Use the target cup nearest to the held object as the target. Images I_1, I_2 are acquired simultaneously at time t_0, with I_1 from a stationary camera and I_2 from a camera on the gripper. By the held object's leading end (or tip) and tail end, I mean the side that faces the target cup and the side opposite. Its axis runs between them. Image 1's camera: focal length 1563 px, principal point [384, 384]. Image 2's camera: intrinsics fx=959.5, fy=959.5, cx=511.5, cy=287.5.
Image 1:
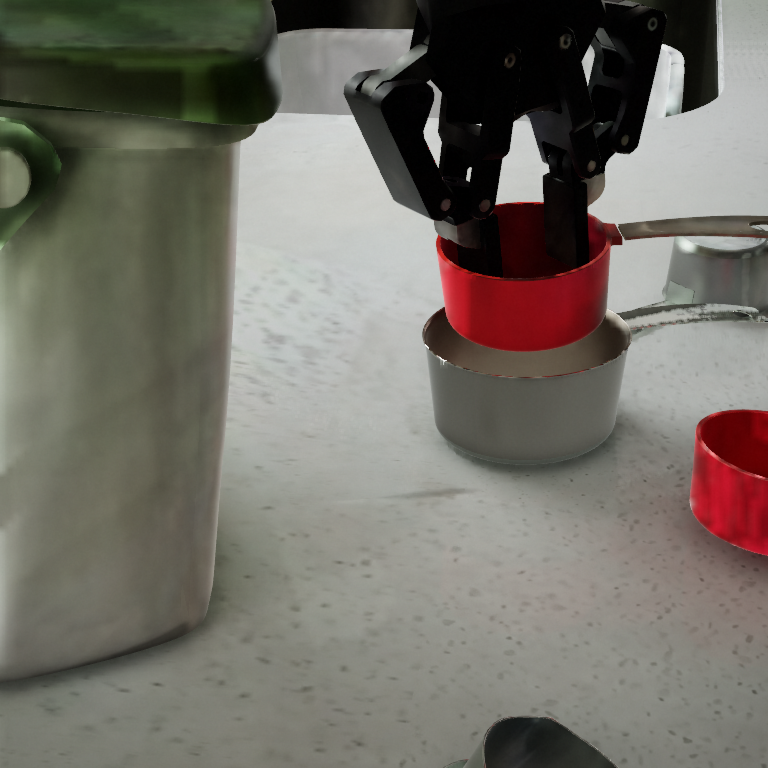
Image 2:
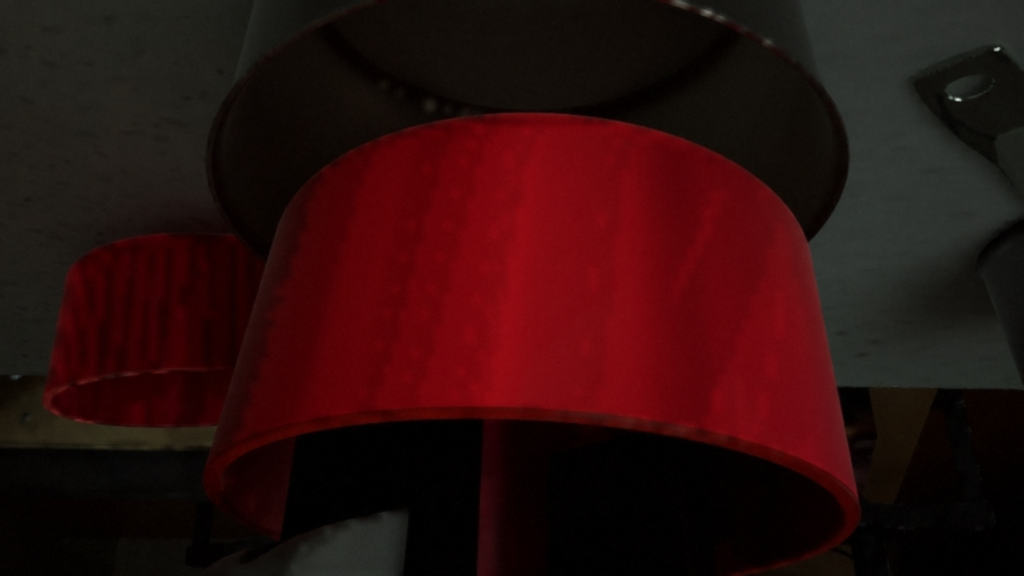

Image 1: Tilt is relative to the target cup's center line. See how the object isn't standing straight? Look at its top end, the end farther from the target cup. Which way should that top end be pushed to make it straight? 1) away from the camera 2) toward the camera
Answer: 1

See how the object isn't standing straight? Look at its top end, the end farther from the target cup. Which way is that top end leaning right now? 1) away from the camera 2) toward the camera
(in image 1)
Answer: 2

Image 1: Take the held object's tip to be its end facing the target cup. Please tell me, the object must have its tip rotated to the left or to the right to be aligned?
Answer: To the left.

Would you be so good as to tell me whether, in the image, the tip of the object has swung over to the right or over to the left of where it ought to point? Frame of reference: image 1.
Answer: It has swung 2° over to the right.

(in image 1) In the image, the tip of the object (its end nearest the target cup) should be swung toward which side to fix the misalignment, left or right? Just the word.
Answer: left

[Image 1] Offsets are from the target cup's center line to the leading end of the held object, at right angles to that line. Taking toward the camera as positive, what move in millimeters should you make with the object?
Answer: 1 mm

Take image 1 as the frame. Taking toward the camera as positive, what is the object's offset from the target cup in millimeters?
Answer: -1 mm

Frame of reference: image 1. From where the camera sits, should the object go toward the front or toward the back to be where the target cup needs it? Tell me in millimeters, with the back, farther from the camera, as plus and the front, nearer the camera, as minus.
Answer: -1 mm
